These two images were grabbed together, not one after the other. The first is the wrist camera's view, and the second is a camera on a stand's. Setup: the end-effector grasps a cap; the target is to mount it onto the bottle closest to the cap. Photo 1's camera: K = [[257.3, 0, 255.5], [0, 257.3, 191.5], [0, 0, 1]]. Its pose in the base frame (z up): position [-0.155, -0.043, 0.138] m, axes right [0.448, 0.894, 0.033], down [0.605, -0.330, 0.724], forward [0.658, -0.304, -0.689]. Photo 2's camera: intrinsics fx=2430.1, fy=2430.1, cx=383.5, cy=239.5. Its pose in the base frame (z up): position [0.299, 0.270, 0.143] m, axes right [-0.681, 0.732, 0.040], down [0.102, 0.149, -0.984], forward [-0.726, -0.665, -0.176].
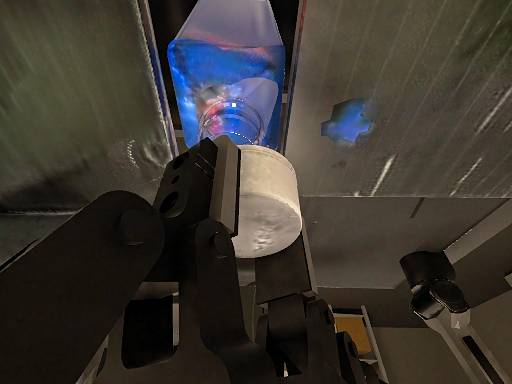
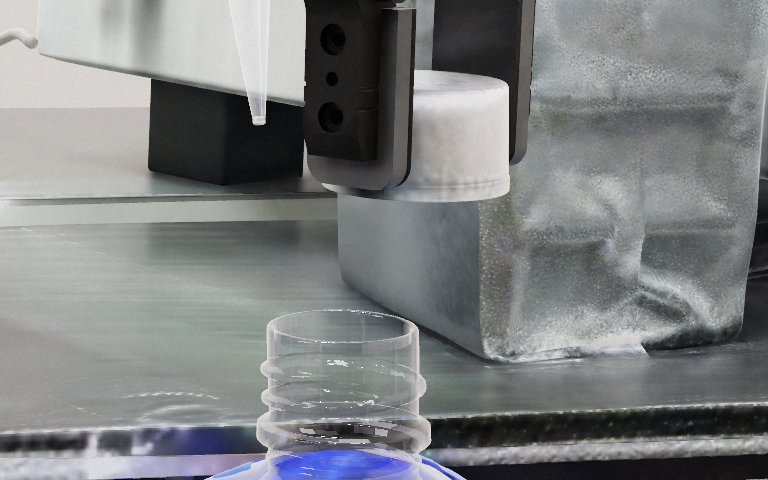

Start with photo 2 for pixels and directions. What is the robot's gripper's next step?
Move the cap 14.5 mm left and 4.5 mm farther from the camera. Then slide it straight on.
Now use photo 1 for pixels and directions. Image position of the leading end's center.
(246, 184)
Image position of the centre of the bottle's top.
(229, 158)
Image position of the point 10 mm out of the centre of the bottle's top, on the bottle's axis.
(228, 170)
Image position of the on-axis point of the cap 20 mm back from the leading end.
(247, 223)
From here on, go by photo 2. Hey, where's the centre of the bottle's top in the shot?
(343, 325)
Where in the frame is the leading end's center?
(415, 187)
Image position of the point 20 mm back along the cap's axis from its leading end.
(418, 95)
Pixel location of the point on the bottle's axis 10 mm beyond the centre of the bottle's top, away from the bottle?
(345, 280)
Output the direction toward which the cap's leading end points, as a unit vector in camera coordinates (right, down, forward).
[-0.03, 0.98, 0.18]
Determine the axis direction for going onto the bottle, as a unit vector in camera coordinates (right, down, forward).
[-0.04, 0.98, 0.18]
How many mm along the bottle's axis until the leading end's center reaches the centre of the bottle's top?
32.2 mm
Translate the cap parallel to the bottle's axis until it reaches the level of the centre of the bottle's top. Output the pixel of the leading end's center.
(409, 332)
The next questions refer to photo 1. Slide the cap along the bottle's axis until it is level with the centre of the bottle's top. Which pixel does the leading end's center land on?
(246, 139)
